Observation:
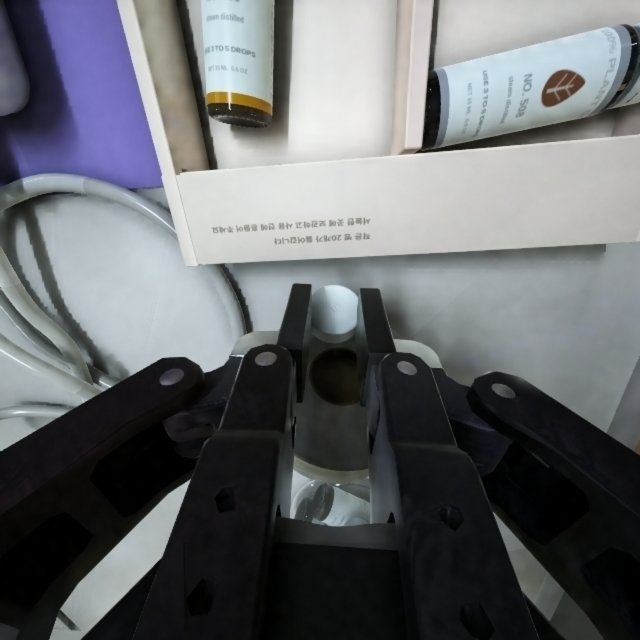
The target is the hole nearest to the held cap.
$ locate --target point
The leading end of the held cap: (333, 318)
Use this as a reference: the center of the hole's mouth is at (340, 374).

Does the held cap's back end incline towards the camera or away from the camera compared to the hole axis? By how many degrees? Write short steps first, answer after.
Leading end at (333, 318)
10 mm back along its center line: (334, 308)
If it were straight, that would be at (336, 302)
The difference has a component of 5.0 px towards the camera
At about 1.96 px/mm, that's 5.0 / 1.96 = 2.6 mm
Its back end leans asin(2.6 / 10) = 15° that way, so its leading end points away from the camera
Answer: 15 degrees towards

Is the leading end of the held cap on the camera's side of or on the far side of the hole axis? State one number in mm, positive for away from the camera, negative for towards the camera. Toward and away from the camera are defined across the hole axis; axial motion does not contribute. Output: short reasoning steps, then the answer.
Leading end at (333, 318), hole at (340, 374)
Gap along the axis ≈ 14.5 mm
Pushed straight in, it lands at (330, 338)
Its miss has a component of 33.7 px away from the camera
Scale that way ≈ 1.97 px/mm
Offset = 33.7 / 1.97 = 17.1 mm
Answer: +17.1

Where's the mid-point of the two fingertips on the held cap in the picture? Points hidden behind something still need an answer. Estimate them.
(334, 309)

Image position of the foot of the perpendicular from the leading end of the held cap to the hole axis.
(345, 357)

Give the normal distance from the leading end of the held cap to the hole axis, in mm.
18.7
